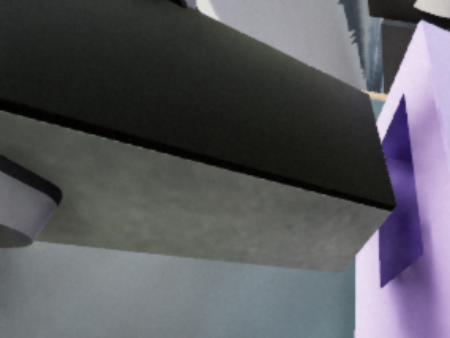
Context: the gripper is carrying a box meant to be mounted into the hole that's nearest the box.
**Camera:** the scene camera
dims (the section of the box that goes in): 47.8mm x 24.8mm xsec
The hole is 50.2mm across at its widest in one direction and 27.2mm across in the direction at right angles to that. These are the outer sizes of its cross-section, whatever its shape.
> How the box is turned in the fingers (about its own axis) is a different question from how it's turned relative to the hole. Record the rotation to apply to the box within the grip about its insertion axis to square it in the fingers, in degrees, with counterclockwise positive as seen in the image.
-14°
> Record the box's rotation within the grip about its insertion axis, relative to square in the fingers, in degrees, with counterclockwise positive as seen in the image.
+14°
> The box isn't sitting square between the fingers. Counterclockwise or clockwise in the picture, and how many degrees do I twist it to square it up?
Clockwise, 14°
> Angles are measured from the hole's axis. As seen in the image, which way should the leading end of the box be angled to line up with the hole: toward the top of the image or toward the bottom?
top
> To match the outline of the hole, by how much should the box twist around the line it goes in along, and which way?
Clockwise, 14°.
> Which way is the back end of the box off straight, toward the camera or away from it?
Toward the camera, by 8°.
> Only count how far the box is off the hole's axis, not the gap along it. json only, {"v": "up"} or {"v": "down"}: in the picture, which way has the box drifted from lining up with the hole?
{"v": "up"}
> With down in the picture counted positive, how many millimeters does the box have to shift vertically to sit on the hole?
2.1 mm
